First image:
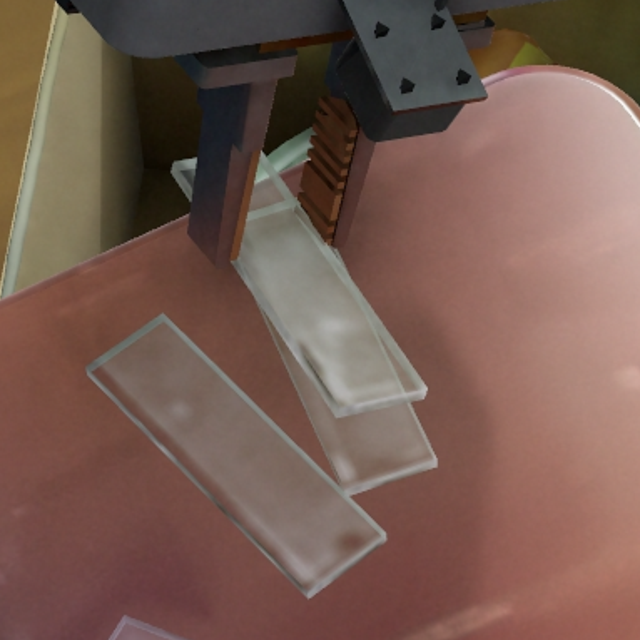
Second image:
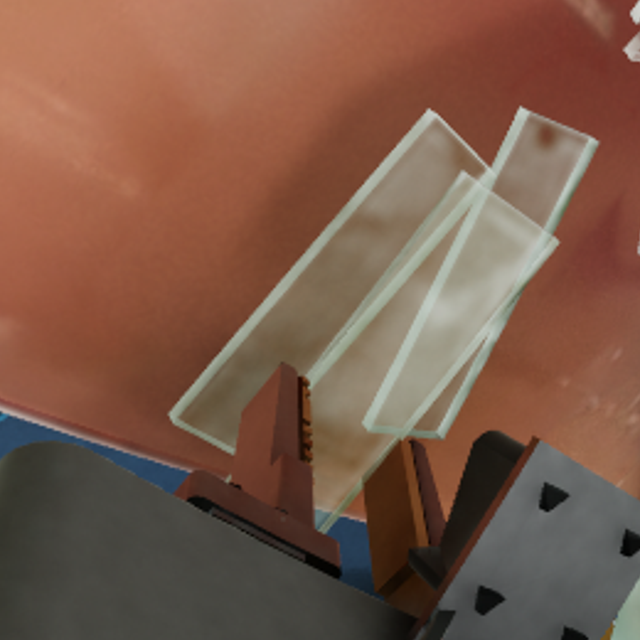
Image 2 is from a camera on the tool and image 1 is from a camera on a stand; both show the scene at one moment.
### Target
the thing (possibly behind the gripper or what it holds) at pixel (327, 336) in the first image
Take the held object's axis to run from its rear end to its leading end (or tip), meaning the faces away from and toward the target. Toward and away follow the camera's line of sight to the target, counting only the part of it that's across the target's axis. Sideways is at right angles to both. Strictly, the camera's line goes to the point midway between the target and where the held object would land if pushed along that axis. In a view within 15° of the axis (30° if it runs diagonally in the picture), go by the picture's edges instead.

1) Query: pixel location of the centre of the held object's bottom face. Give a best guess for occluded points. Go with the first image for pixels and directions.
(294, 283)
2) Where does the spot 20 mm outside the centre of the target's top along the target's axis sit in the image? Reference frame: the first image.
(323, 292)
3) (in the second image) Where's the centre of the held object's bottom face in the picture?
(378, 373)
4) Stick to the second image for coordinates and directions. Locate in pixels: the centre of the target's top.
(337, 298)
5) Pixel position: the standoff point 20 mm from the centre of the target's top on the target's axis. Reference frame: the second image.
(377, 343)
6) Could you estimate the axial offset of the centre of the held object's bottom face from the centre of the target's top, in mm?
20.2
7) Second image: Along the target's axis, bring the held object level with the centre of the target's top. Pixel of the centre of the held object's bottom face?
(338, 326)
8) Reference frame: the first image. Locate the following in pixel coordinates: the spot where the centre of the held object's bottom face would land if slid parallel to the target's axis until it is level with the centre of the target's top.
(298, 328)
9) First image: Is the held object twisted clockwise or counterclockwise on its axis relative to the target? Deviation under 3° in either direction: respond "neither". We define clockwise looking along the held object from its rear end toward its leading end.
counterclockwise
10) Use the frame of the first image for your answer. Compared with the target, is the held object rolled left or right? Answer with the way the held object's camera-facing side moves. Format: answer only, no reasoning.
right
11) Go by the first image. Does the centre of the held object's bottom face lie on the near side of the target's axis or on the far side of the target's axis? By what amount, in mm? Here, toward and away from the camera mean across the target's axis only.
3.3 mm to the far side
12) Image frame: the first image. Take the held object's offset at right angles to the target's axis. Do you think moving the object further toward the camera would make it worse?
No
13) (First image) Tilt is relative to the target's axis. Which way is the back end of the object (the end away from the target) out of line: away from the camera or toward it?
Away from the camera
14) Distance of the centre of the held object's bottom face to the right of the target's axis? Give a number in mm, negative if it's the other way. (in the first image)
-7.3
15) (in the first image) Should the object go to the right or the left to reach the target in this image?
The right
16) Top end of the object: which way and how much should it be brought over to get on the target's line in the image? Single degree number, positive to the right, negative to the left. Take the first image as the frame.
-17.0°
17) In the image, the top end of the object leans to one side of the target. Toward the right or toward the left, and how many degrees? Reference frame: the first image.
Toward the right, 17.0°
